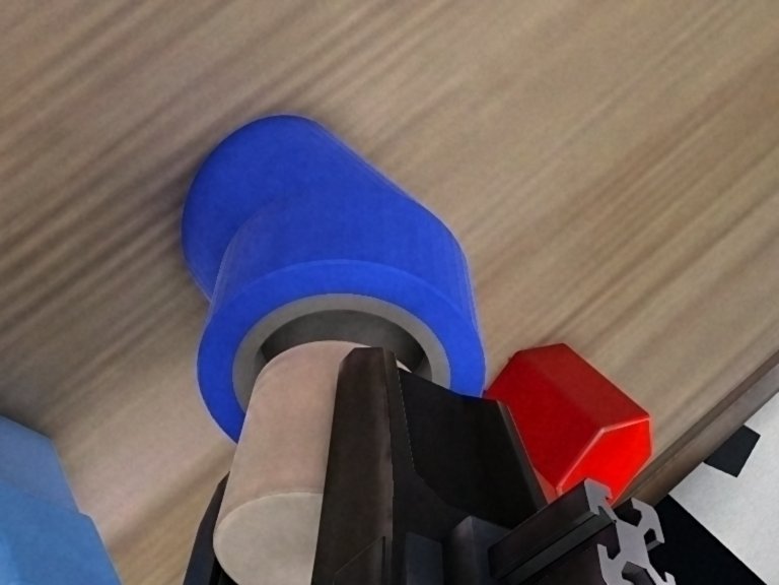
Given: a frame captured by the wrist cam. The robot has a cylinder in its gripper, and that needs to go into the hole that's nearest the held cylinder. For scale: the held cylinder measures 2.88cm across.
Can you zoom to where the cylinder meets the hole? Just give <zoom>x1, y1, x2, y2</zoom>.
<zoom>190, 180, 540, 530</zoom>
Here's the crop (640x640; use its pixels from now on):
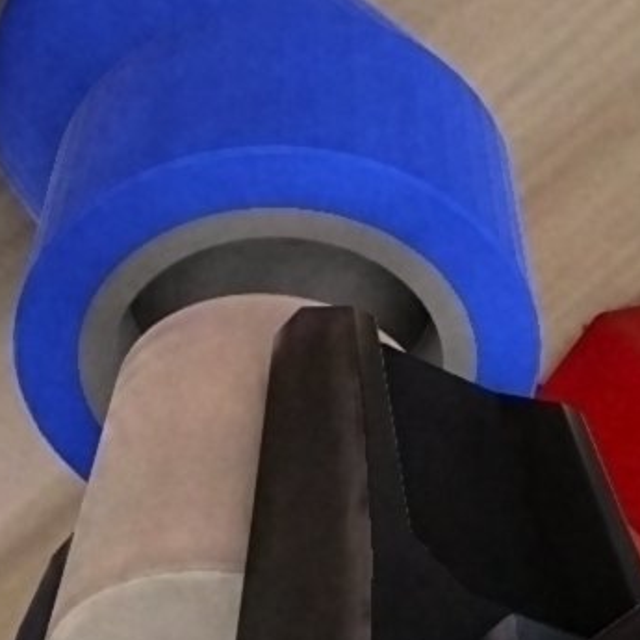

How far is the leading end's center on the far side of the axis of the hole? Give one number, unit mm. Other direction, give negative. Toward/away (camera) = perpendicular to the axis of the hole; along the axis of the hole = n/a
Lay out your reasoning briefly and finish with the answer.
Leading end at (276, 408), hole at (278, 369)
Gap along the axis ≈ 7.4 mm
Pushed straight in, it lands at (278, 354)
Its miss has a component of 15.2 px nearer to the camera
Scale that way ≈ 8.06 px/mm
Offset = 15.2 / 8.06 = 1.9 mm
So: -1.9

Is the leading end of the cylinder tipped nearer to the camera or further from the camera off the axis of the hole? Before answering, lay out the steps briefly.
Leading end at (276, 408)
10 mm back along its center line: (262, 494)
If it were straight, that would be at (273, 489)
The difference has a component of 5.7 px further from the camera
At about 8.38 px/mm, that's 5.7 / 8.38 = 0.7 mm
Its tail end leans asin(0.7 / 10) = 4° that way, so its leading end points nearer to the camera
So: nearer

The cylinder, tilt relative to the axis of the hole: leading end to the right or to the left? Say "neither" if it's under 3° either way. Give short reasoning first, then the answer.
Leading end at (276, 408)
10 mm back along its center line: (262, 494)
If it were straight, that would be at (273, 489)
The difference has a component of 10.3 px to the left
At about 11.83 px/mm, that's 10.3 / 11.83 = 0.9 mm
Its tail end leans asin(0.9 / 10) = 5° that way, so its leading end points to the right
So: right
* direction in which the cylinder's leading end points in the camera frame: [0.07, -0.63, 0.78]
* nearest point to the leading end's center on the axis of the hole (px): (276, 424)
